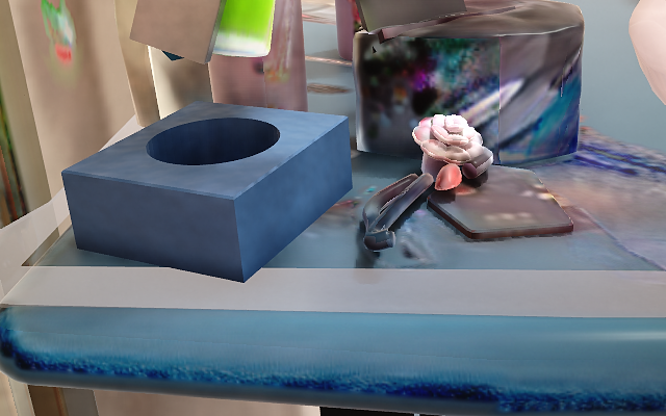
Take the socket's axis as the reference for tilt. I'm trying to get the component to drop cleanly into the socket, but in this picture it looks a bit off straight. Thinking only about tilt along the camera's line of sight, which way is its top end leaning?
Away from the camera
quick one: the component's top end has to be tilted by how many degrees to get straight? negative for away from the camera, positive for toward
+4.7°
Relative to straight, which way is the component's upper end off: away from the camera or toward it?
Its upper end is off away from the camera.
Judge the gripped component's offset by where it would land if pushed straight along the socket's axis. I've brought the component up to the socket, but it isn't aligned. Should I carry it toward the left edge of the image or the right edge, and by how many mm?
The left edge, 1.0 mm
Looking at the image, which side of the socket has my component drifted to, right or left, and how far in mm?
Right, 1.0 mm
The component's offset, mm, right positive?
1.0 mm
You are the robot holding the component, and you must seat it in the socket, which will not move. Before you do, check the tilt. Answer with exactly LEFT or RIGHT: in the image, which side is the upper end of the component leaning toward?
RIGHT
